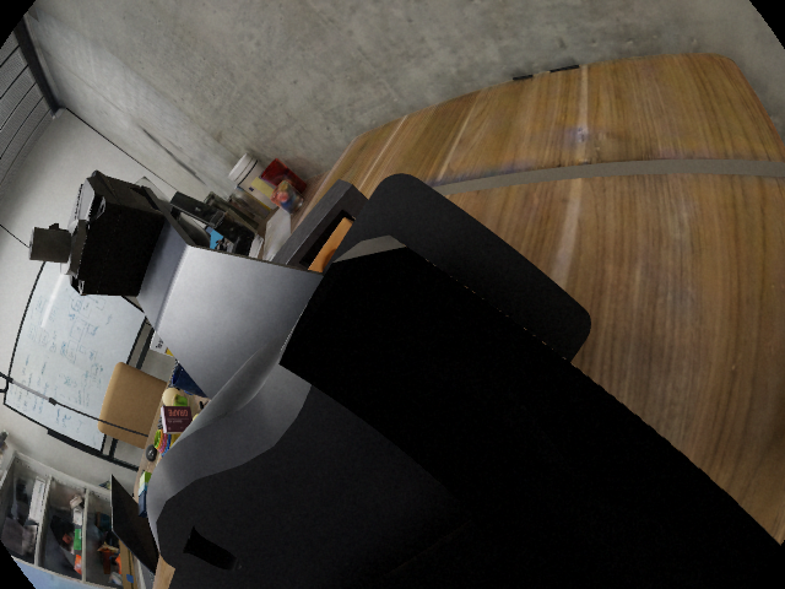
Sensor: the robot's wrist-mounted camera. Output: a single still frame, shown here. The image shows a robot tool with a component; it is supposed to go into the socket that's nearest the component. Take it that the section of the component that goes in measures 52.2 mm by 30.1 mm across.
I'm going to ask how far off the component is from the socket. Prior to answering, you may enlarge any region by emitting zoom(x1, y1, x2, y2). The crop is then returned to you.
zoom(240, 210, 410, 380)
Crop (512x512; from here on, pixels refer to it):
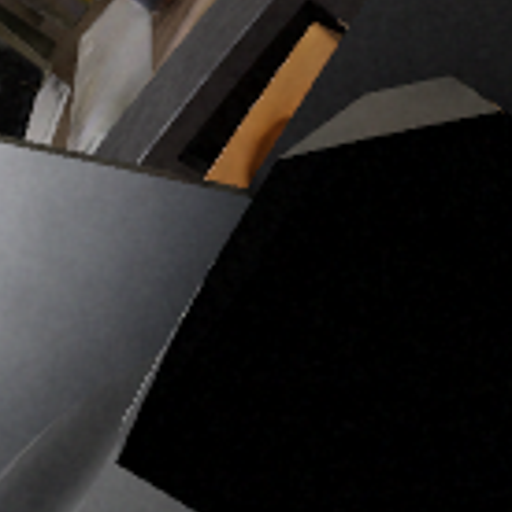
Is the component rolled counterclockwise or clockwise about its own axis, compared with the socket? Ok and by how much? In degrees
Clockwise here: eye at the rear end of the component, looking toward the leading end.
8° counterclockwise
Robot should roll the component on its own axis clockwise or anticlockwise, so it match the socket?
clockwise
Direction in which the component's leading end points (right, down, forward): [-0.44, -0.52, 0.73]
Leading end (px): (302,125)
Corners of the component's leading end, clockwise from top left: (317,13), (405,71), (291,226), (199,182)
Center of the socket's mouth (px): (291,111)
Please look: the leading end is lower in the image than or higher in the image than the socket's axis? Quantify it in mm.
2.8 mm higher
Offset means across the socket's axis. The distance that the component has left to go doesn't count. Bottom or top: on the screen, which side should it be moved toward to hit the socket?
bottom
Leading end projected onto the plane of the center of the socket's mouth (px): (280,103)
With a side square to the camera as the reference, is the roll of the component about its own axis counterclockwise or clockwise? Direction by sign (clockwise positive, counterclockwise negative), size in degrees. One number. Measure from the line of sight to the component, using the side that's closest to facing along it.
-21
